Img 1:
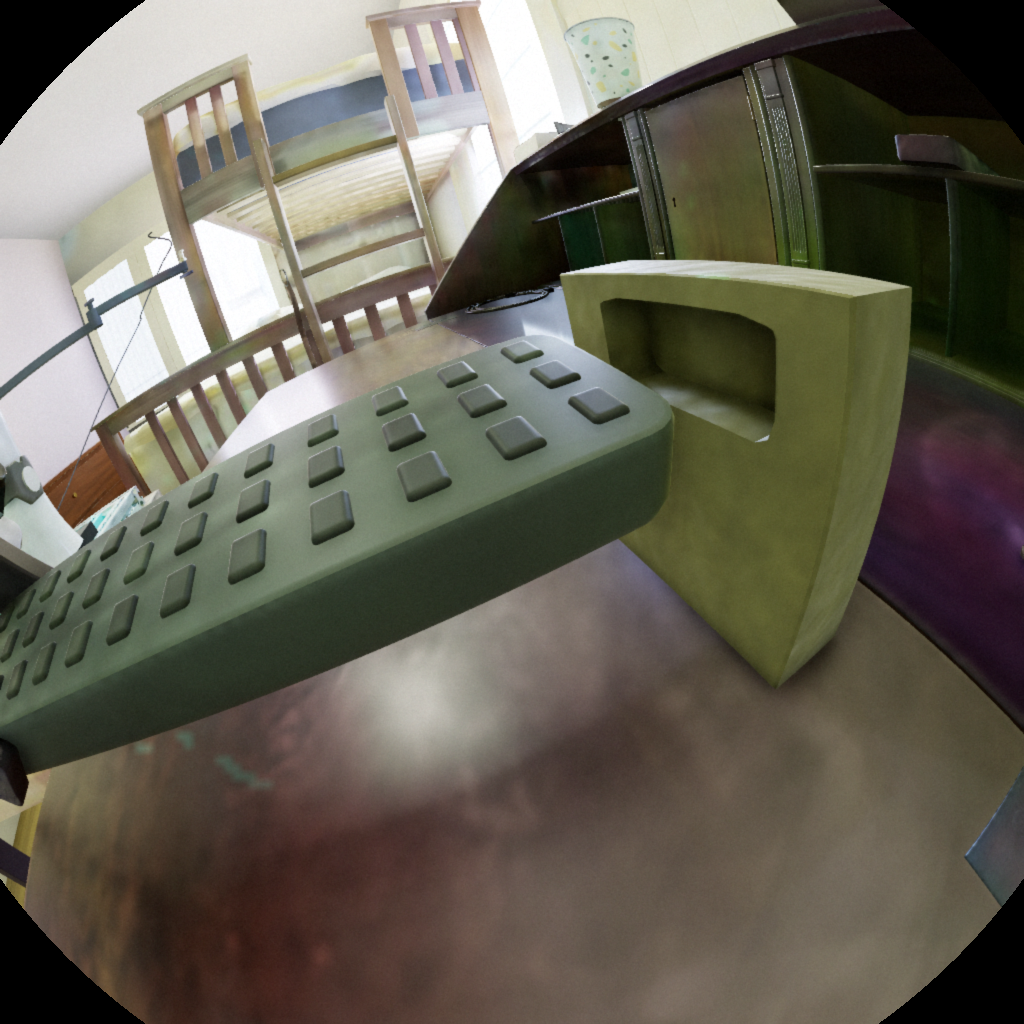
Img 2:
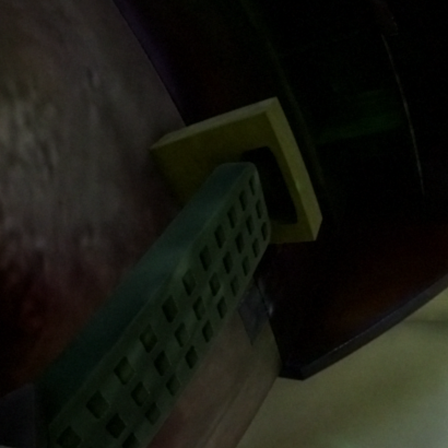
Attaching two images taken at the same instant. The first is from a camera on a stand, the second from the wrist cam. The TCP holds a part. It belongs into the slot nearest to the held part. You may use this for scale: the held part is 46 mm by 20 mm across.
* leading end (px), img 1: (608, 402)
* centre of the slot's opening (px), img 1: (674, 357)
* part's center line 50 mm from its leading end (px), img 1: (343, 511)
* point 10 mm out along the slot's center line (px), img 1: (631, 371)
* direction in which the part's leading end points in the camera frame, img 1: [0.90, -0.40, 0.18]
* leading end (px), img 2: (249, 197)
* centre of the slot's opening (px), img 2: (269, 188)
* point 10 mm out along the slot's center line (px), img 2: (263, 198)
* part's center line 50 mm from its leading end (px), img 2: (208, 261)
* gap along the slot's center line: 13.5 mm
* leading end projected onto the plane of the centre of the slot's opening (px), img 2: (257, 184)
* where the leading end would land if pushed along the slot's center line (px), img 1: (664, 382)
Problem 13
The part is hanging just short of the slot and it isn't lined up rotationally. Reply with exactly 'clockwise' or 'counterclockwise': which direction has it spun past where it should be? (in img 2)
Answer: clockwise
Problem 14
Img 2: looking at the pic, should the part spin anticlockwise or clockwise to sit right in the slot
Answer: anticlockwise
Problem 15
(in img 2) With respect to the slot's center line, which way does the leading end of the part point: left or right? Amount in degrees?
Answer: right, 0.4 degrees
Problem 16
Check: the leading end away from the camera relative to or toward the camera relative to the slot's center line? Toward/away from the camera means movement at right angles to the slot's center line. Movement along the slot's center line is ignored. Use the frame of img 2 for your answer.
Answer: away
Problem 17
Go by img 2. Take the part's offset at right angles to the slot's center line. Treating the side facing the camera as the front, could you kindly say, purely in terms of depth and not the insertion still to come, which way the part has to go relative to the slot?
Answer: Toward the front
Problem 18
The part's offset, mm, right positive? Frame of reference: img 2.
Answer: -6.8 mm
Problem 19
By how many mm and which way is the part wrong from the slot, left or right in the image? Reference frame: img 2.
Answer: 6.8 mm left
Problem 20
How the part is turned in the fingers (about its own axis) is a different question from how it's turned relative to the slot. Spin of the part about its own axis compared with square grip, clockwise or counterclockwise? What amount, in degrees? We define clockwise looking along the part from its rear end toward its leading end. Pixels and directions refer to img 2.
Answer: clockwise, 7.4 degrees
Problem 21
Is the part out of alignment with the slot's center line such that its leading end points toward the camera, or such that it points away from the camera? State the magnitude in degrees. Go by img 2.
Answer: toward, 0.3 degrees
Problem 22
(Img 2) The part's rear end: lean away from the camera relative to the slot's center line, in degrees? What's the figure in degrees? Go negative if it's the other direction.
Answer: 0.3
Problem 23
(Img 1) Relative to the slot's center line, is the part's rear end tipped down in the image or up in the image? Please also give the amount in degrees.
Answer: down, 0.4 degrees
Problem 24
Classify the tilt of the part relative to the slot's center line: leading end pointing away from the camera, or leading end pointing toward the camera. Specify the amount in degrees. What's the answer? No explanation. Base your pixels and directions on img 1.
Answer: toward, 0.2 degrees
